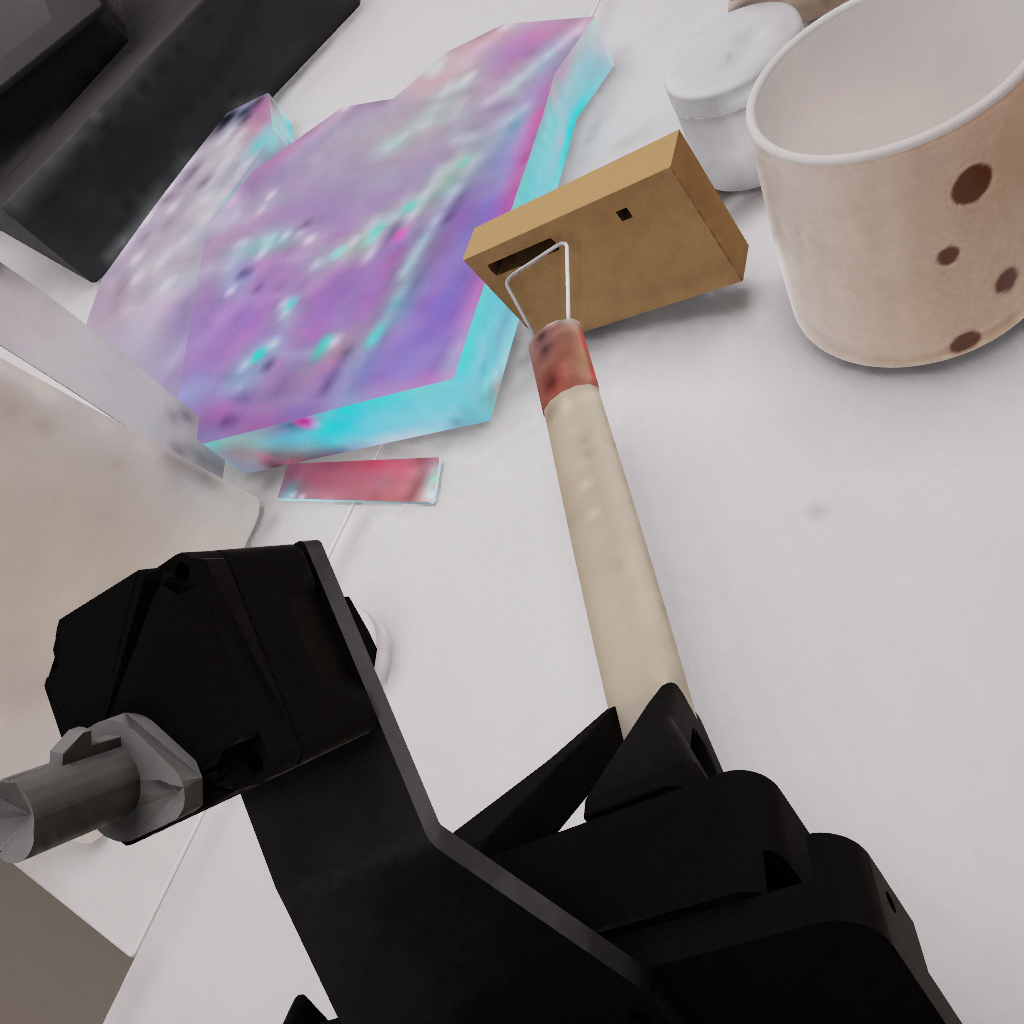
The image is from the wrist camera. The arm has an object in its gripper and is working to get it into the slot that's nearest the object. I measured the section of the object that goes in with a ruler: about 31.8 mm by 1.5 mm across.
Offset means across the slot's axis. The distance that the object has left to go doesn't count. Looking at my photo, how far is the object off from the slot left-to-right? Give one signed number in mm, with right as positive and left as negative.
+5 mm

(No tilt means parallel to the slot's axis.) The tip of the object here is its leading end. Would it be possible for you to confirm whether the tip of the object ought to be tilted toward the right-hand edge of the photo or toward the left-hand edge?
It ought to be tilted toward the right-hand edge.

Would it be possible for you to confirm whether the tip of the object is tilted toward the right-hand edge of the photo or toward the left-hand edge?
It is tilted toward the left-hand edge.

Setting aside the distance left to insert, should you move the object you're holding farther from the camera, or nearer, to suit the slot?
Farther

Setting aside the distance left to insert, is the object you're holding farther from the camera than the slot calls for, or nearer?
Nearer

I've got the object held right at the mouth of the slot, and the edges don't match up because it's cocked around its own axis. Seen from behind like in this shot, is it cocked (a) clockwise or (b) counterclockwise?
a

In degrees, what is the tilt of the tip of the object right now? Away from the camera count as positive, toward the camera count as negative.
+17°
